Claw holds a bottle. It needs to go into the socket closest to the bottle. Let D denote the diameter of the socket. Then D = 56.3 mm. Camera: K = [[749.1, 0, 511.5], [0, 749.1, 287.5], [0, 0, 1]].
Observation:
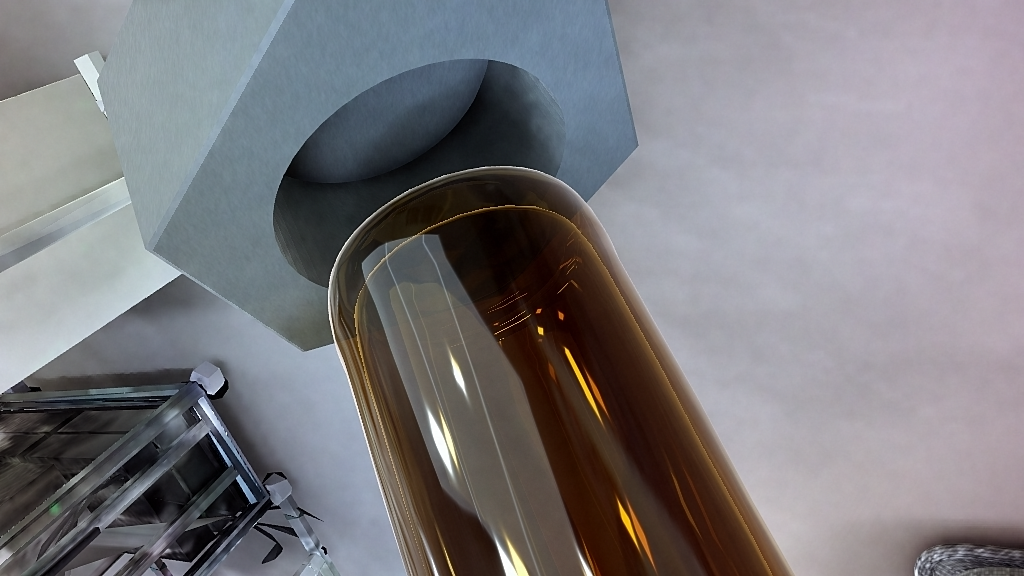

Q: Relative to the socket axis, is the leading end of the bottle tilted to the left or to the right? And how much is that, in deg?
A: 6° right
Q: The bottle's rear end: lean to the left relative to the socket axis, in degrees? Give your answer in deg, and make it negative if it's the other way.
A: 6
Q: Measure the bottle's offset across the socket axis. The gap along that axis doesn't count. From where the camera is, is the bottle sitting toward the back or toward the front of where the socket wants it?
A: back
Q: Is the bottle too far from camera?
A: Yes
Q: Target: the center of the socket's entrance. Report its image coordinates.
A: (429, 191)
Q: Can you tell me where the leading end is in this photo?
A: (457, 251)
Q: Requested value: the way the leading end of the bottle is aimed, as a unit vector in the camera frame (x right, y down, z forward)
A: [-0.36, -0.79, 0.50]
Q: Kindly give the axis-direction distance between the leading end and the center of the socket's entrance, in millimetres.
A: 5.0
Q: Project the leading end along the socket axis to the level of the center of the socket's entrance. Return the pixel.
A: (446, 233)
